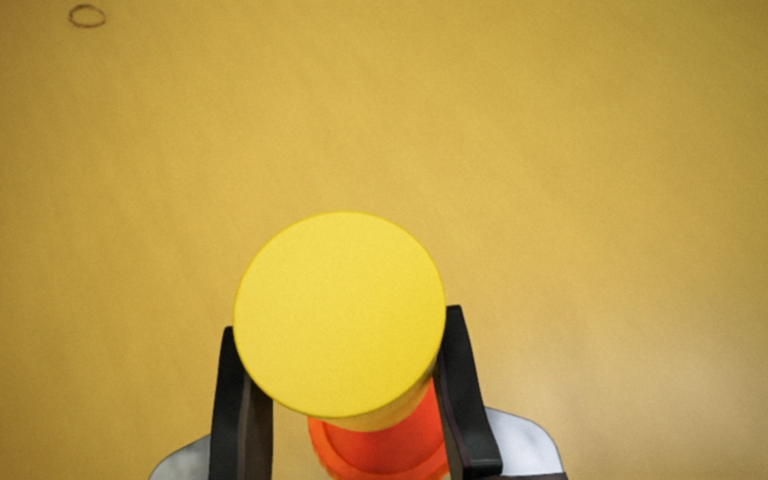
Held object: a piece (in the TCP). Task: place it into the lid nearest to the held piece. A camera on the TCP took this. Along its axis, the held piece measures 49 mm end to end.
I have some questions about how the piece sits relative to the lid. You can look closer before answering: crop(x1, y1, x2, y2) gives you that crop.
crop(160, 40, 600, 480)
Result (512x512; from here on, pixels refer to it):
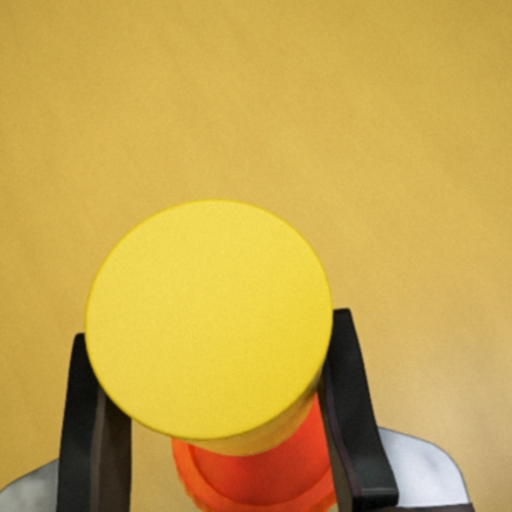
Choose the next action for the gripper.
Tilt the piece's back end 12° away from the camera, pivoting on its leading end. Move the piece 1.5 mm right. Then slide it straight in.
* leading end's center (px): (240, 376)
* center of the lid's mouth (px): (263, 426)
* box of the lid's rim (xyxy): [188, 357, 339, 504]
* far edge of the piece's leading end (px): (216, 307)
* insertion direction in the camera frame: [0.12, 0.57, 0.81]
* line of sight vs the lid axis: 23°
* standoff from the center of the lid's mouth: 32.0 mm
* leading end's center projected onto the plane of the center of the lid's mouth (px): (258, 430)
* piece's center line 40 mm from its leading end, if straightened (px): (208, 283)
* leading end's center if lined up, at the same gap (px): (245, 372)
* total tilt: 12°
